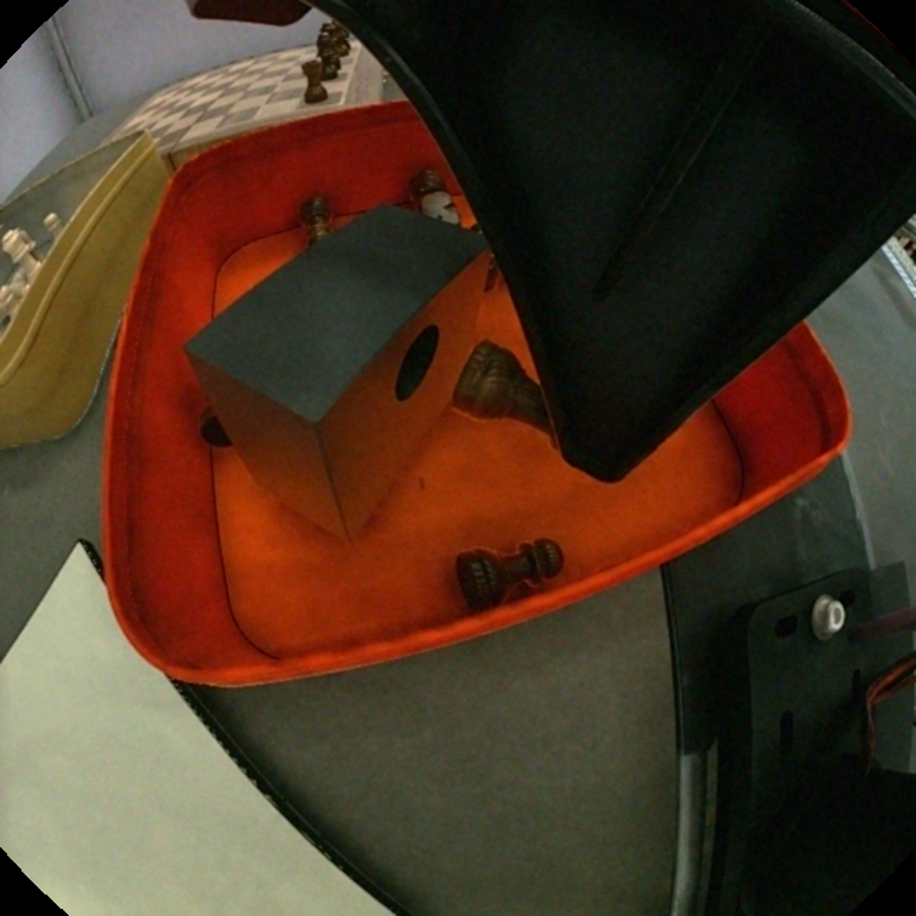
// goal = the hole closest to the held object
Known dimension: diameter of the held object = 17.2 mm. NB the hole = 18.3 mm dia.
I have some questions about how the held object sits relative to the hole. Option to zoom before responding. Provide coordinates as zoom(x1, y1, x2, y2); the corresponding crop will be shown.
zoom(290, 250, 530, 490)
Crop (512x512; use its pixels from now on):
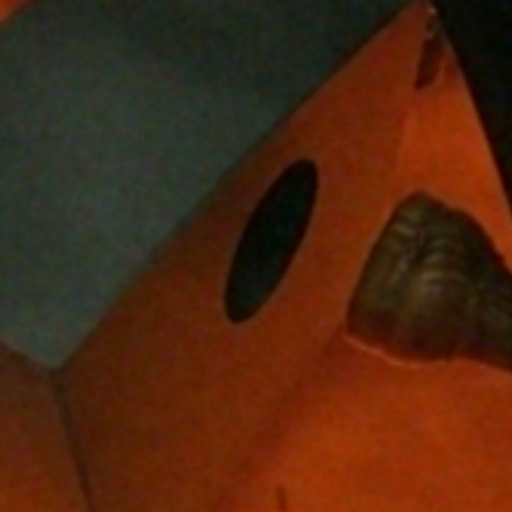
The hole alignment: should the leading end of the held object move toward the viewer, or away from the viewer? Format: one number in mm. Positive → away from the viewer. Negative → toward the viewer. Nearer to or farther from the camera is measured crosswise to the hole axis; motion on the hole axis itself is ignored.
-3
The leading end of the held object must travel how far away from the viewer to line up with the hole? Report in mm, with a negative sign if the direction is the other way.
-3
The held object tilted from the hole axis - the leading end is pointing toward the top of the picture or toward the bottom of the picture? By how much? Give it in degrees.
0.4° up
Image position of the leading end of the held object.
(382, 264)
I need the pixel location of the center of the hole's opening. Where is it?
(273, 241)
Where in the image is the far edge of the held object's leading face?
(395, 271)
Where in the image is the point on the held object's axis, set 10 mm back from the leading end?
(470, 307)
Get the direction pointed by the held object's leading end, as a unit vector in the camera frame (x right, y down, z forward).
[-0.88, -0.46, 0.13]
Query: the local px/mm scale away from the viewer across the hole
3.1
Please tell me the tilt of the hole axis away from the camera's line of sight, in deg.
71.6
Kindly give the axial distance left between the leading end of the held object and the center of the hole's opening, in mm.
10
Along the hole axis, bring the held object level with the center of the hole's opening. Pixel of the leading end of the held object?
(293, 223)
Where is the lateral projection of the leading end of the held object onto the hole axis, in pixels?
(364, 284)
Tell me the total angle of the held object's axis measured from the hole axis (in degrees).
0.4
